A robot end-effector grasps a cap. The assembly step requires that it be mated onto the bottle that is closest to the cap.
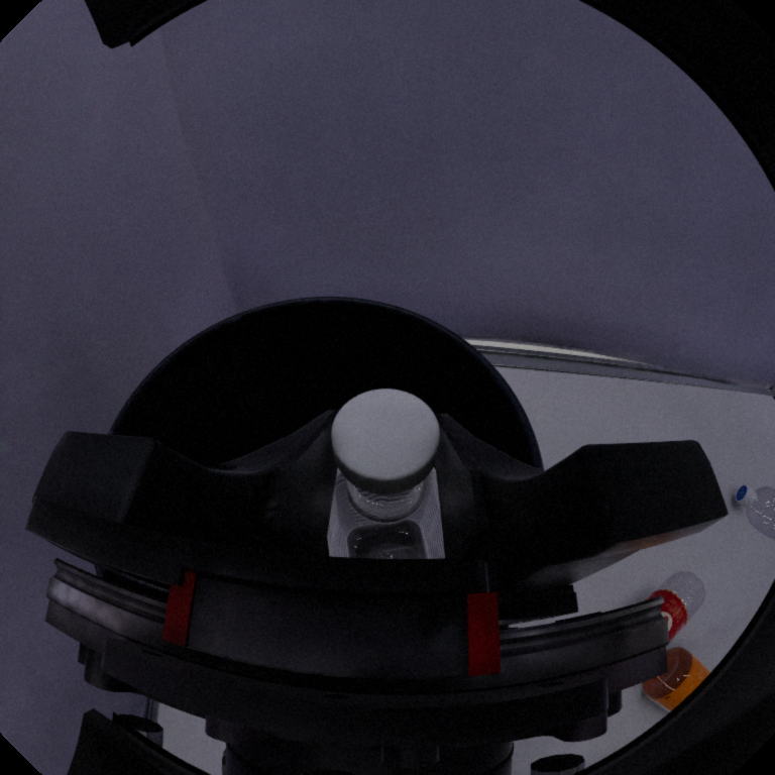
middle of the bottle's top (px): [384, 471]
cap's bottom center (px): [385, 447]
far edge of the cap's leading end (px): [384, 406]
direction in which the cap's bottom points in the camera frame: [0.01, 0.64, 0.76]
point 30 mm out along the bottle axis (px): [383, 439]
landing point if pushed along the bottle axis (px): [386, 480]
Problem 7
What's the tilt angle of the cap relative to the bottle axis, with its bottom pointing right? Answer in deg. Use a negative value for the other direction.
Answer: 0
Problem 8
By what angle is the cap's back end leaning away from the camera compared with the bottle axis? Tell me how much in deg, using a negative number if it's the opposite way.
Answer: 2
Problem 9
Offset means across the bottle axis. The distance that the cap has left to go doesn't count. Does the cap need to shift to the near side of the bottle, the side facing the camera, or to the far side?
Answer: far
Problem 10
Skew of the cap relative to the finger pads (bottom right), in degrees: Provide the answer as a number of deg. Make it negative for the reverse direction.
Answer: -1
